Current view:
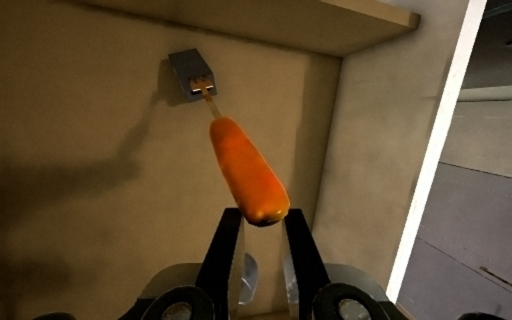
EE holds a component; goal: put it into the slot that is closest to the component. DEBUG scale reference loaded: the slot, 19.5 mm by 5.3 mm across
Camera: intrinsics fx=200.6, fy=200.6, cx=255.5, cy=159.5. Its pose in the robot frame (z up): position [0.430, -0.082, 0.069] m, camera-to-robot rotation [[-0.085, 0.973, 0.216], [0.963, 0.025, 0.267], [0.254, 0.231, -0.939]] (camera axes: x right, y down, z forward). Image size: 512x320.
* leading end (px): (197, 76)
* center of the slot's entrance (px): (200, 90)
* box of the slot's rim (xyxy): [190, 85, 210, 95]
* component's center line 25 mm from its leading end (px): (202, 86)
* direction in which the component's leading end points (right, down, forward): [-0.38, -0.60, 0.70]
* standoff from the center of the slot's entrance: 12.8 mm
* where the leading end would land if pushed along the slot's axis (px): (192, 69)
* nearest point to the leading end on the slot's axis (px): (205, 98)

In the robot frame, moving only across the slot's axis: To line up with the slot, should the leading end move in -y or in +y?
+y

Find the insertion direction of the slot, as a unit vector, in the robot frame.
[-0.56, -0.32, -0.76]

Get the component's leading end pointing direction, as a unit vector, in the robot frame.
[-0.40, -0.20, -0.89]

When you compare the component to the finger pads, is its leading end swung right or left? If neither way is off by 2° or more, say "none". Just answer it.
left

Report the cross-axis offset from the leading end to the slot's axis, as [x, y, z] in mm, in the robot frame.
[16.0, 7.4, -14.9]

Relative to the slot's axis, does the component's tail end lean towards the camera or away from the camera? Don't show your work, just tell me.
towards

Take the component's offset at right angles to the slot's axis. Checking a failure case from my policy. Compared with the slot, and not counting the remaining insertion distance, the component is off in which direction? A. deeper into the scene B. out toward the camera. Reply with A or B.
B

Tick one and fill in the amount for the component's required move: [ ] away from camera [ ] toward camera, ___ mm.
Away from camera, 22.8 mm
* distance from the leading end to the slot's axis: 23.1 mm
